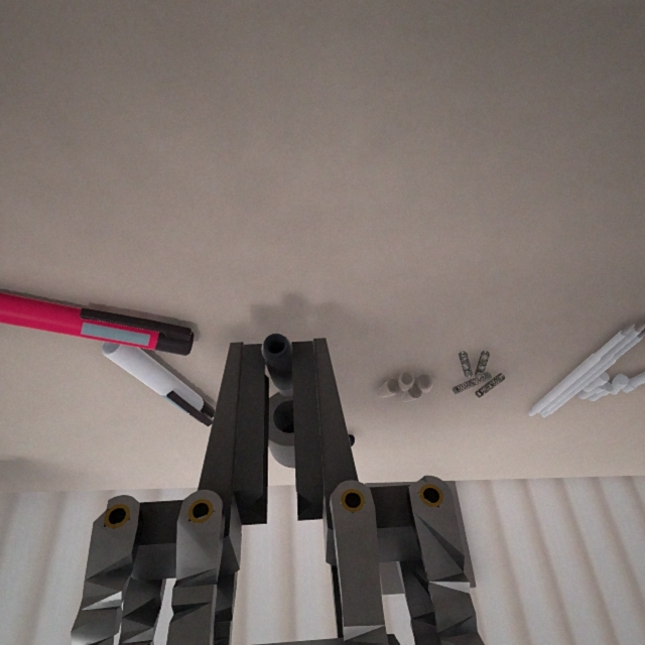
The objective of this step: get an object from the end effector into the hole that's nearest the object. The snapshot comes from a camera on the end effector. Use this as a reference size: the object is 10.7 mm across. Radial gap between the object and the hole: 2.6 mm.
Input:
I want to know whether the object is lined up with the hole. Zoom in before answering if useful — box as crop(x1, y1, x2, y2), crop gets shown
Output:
crop(220, 320, 370, 470)
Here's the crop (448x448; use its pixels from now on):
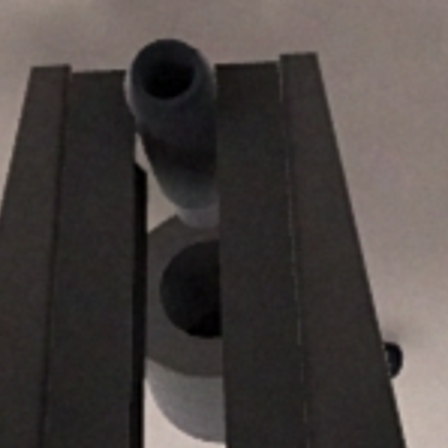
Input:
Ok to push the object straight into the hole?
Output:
Not yet. Swing the object's rear end 9° further from the camera, pivoting on its leading end. Shift the object 0.0038 m nearer to the camera. Then slide it straight in.
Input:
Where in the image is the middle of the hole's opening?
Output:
(210, 288)
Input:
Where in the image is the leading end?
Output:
(203, 201)
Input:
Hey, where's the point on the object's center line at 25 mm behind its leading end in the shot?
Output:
(187, 146)
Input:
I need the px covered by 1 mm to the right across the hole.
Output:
6.5
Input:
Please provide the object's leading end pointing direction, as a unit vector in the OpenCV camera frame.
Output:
[0.01, 0.41, 0.91]
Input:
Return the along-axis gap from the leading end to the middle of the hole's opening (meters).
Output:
0.0222
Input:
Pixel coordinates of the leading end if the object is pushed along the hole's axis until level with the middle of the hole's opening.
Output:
(216, 263)
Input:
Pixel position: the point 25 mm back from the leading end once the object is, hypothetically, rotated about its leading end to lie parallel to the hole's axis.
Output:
(185, 116)
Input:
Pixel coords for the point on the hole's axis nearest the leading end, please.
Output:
(197, 228)
